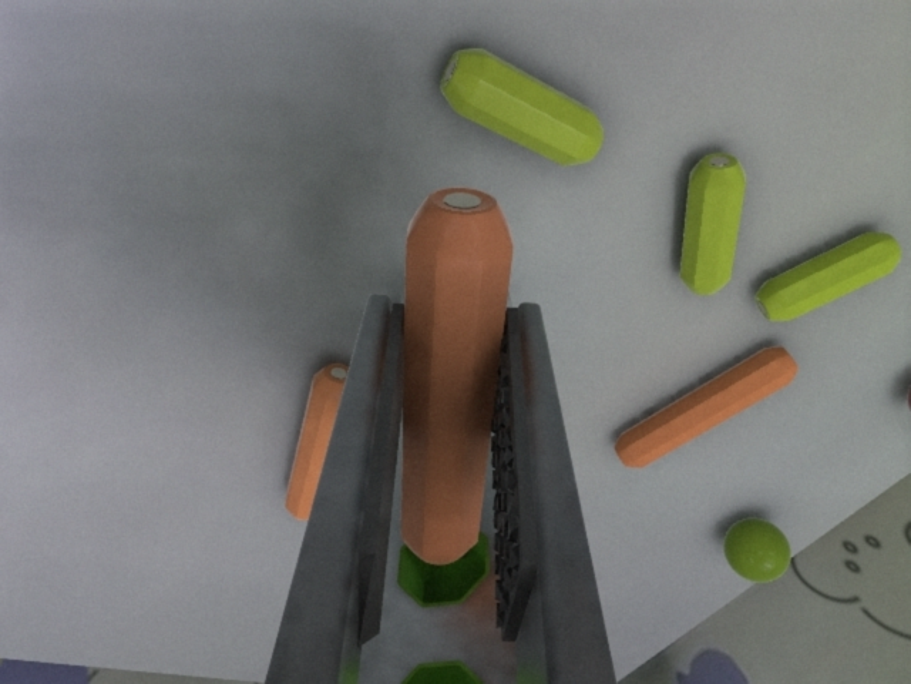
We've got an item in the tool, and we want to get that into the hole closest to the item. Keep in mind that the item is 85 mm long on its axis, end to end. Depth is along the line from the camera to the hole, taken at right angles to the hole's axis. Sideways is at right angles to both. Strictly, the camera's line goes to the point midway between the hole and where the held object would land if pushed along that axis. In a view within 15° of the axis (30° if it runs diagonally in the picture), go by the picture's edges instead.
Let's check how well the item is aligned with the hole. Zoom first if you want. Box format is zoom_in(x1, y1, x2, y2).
zoom_in(120, 200, 530, 610)
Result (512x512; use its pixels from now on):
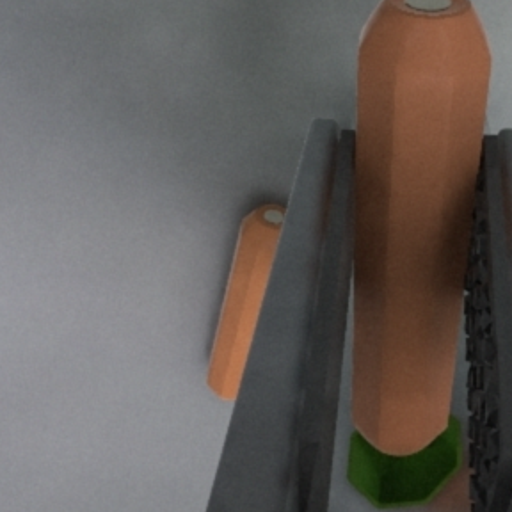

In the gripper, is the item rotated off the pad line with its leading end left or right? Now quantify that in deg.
0°

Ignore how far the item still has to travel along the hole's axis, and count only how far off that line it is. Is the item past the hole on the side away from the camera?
Yes

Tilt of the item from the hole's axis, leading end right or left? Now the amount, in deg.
19° left
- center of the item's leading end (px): (398, 431)
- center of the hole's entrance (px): (404, 450)
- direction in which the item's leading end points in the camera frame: [-0.06, 0.82, 0.57]
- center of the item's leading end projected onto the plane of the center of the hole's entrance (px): (404, 442)
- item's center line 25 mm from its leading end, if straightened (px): (358, 353)
